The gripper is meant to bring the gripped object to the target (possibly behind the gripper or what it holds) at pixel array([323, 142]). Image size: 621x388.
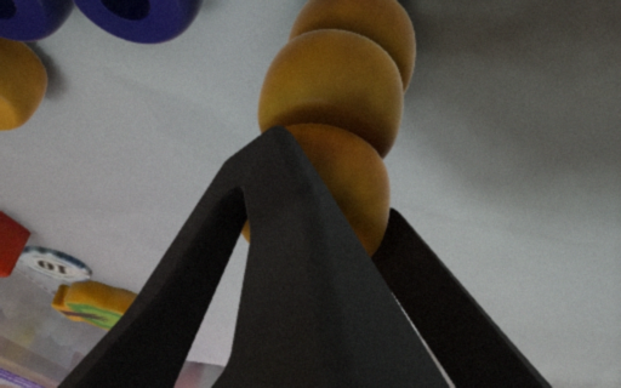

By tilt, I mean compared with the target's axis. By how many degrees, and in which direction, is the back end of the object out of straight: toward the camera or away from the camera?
4°, toward the camera

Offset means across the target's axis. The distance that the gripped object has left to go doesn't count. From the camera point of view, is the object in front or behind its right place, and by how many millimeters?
Behind, 5 mm

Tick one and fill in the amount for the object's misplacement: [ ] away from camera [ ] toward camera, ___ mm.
Away from camera, 5 mm

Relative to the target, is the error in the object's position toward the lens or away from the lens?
Away from the lens
